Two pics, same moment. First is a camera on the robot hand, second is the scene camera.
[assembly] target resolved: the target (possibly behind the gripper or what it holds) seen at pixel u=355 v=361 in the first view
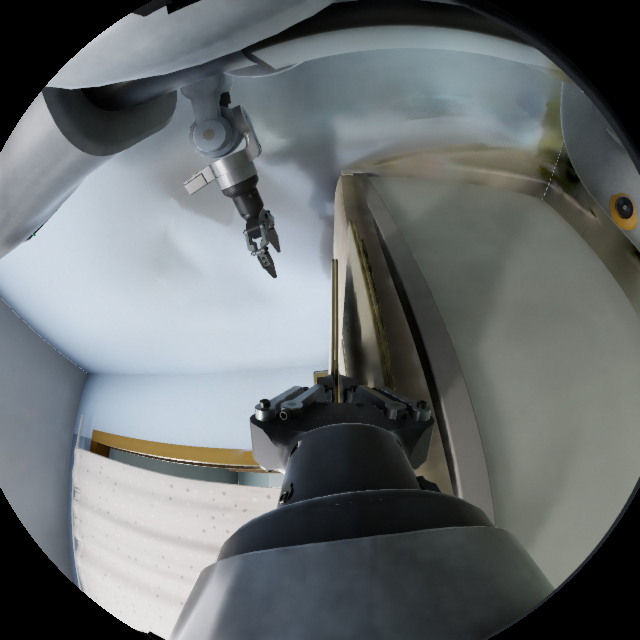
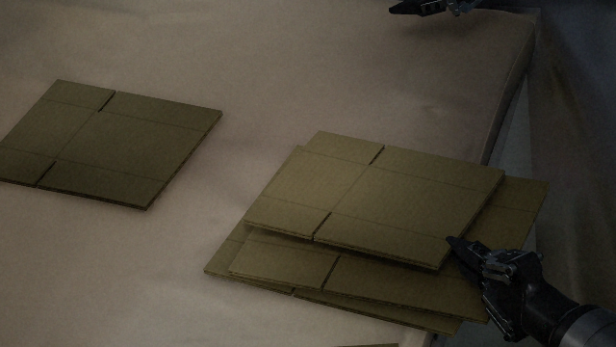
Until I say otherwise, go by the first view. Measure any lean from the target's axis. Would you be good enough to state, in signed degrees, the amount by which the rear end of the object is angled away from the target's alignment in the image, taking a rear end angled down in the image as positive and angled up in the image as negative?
-6.7°

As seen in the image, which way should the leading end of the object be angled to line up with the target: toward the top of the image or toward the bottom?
top

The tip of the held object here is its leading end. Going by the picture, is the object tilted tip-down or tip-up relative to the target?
tip-down

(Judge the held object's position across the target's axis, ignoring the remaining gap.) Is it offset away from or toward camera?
Away
